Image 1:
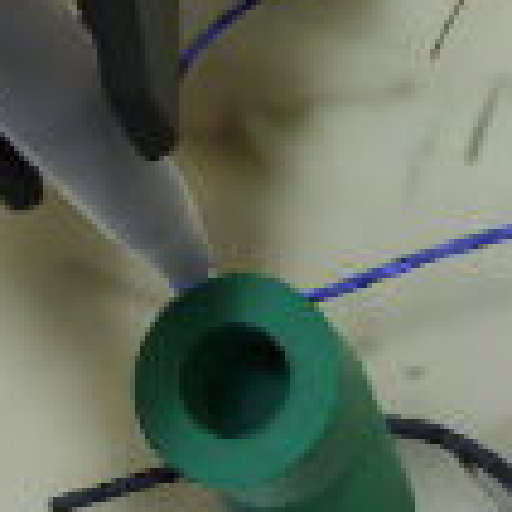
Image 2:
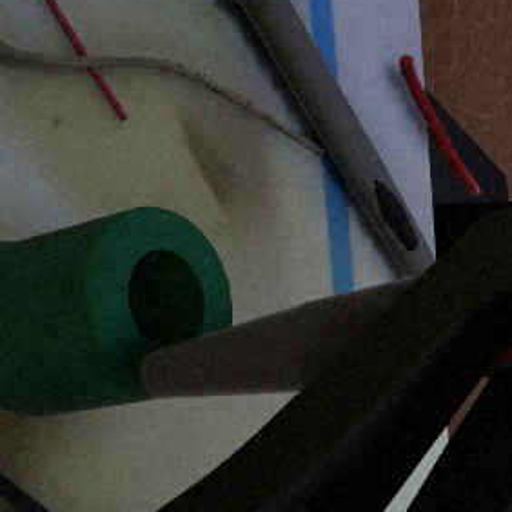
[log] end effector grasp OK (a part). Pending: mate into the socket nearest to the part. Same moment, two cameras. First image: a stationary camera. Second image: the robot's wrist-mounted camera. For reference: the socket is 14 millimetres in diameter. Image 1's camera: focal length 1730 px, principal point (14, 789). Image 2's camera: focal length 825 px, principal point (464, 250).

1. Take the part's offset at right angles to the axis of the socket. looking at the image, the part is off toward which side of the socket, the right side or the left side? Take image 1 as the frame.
the left side

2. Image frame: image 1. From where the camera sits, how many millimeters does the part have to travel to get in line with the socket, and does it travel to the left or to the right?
4.2 mm, to the right

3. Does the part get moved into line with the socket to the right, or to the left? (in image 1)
right

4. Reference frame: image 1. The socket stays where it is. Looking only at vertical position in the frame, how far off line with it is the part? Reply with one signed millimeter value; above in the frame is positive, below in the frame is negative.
+13.4 mm

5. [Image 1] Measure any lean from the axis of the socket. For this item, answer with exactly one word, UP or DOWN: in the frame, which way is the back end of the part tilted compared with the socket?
UP

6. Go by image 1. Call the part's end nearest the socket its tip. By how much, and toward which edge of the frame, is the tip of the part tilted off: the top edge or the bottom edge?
2.6° toward the bottom edge

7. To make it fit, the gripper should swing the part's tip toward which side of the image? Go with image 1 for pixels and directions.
Right

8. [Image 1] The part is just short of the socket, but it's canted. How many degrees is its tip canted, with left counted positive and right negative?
+1.6°
